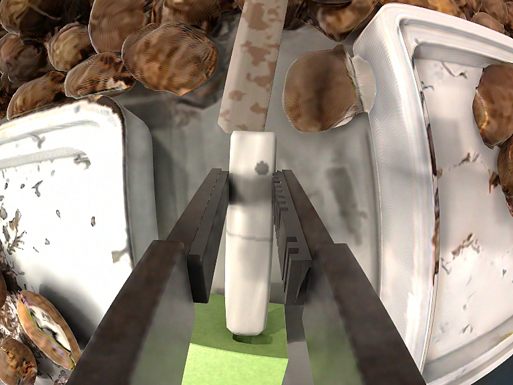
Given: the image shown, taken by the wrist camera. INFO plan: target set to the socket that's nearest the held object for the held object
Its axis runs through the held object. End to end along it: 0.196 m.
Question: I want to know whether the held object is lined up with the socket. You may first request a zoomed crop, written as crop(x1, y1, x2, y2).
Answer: crop(150, 175, 360, 385)
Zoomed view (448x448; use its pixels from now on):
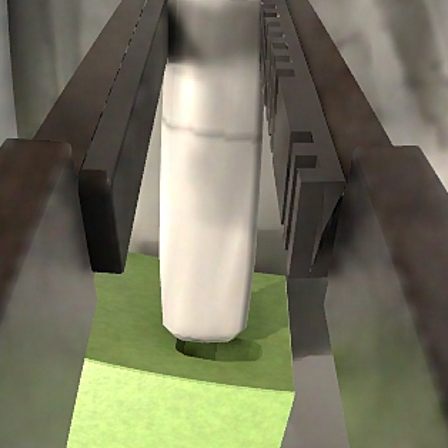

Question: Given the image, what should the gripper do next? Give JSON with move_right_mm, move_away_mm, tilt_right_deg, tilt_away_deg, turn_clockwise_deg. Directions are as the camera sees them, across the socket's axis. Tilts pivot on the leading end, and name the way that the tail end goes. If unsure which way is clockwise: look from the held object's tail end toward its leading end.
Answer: {"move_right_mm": 4.0, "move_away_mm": -1.9, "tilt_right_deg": 4, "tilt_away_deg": 13, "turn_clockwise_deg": 0}
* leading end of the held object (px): (204, 336)
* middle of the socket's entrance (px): (219, 348)
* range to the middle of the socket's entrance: 13.6 cm
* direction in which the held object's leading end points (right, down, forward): [-0.05, 0.96, 0.27]
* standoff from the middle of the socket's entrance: 0.14 cm
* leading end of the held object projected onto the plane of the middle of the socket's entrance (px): (203, 341)
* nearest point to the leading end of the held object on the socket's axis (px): (220, 343)
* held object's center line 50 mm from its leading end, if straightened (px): (233, 141)
